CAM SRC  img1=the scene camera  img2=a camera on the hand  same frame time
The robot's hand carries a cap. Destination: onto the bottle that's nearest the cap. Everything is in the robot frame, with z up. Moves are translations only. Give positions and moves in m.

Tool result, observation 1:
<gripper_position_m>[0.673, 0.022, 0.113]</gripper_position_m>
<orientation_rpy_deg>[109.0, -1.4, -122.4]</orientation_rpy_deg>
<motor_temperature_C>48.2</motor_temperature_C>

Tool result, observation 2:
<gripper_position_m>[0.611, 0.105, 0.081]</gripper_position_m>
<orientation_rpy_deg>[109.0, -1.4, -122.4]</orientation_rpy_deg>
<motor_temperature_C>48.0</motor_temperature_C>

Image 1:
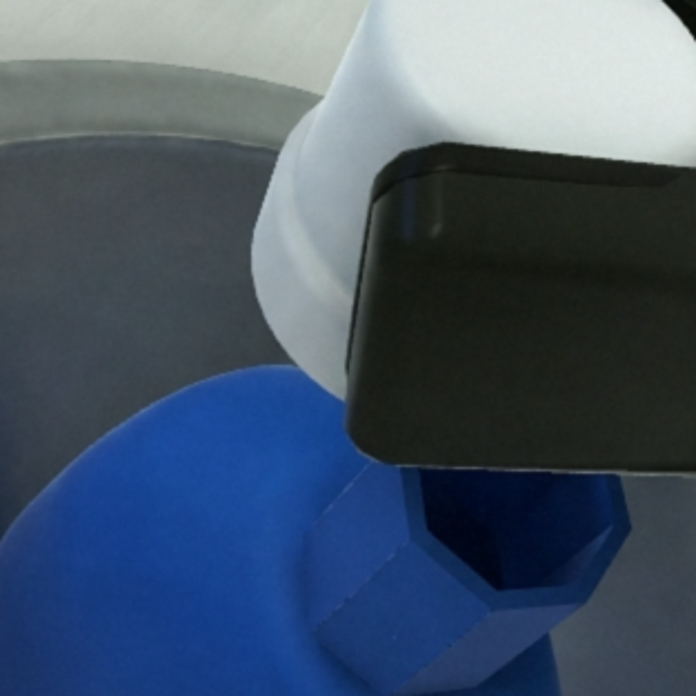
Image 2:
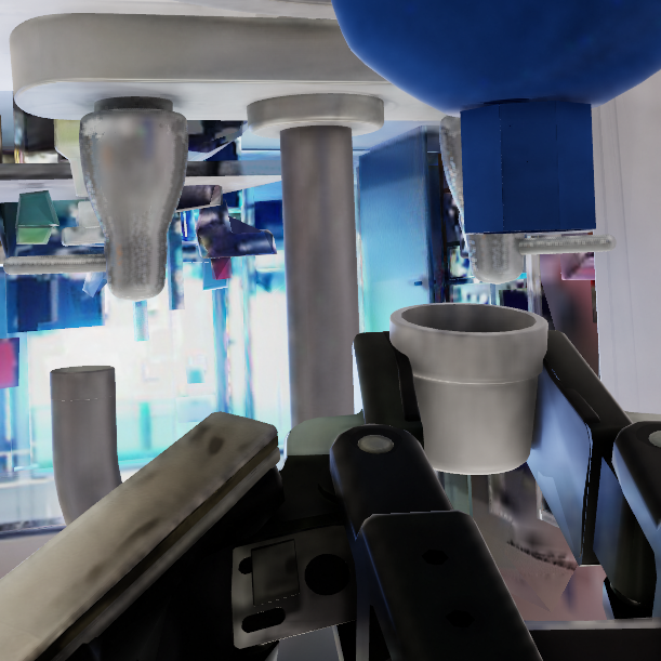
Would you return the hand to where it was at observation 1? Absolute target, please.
[0.673, 0.022, 0.113]

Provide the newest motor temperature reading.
48.0 C
